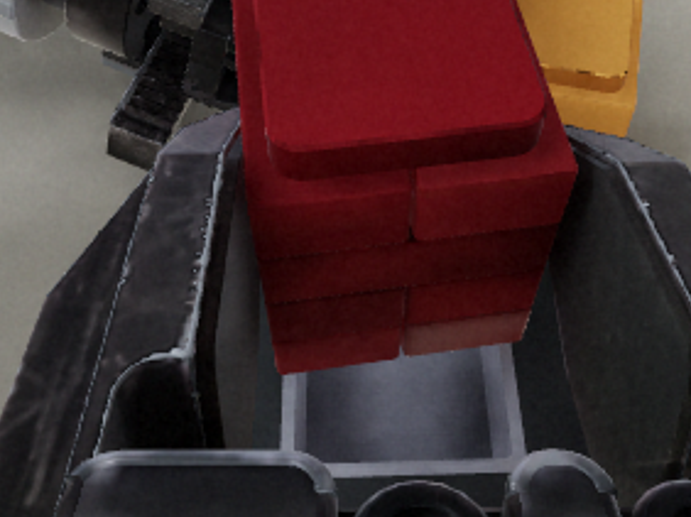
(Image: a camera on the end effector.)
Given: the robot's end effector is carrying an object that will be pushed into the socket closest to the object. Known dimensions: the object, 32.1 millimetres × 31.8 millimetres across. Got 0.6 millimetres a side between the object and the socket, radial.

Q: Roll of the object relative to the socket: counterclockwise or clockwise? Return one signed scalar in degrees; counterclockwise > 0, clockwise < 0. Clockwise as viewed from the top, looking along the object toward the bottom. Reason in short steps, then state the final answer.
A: Across its bottom, its midline runs from [267, 267] to [494, 238]
Matched to the socket, that would run from [267, 255] to [497, 250]
So it's rolled about 7° counterclockwise
So: 7
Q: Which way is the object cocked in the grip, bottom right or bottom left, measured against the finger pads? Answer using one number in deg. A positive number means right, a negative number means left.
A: 1
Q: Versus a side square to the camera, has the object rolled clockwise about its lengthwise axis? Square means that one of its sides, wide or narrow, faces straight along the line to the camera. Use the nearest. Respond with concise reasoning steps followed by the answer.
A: Across its bottom, its midline runs from [267, 267] to [494, 238]
Square to the camera, that would run from [267, 247] to [497, 257]
So it's rolled about 11° counterclockwise
So: no
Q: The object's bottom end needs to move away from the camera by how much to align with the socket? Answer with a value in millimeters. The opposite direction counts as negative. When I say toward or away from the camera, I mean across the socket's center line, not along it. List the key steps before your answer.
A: Bottom at [382, 252], socket at [398, 357]
Gap along the axis ≈ 29.0 mm
Pushed straight in, it lands at [382, 341]
Its miss has a component of 16.1 px away from the camera
Scale that way ≈ 5.74 px/mm
Offset = 16.1 / 5.74 = 2.8 mm
So: -2.8
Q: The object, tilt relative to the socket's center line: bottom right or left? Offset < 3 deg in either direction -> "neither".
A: neither
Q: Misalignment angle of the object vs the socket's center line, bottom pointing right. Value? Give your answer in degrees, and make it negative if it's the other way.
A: -1
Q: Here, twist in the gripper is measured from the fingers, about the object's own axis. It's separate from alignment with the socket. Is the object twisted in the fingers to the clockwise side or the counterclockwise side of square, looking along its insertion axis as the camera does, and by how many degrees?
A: the counterclockwise side, 8 degrees
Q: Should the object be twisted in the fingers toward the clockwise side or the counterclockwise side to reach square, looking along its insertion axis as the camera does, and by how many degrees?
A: the clockwise side, 8 degrees
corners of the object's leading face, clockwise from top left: [259, 174], [469, 150], [523, 342], [277, 377]
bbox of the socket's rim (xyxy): [293, 265, 513, 464]
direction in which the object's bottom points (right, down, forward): [0.00, 0.63, 0.78]
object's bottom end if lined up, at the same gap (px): [400, 271]
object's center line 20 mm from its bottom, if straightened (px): [382, 169]
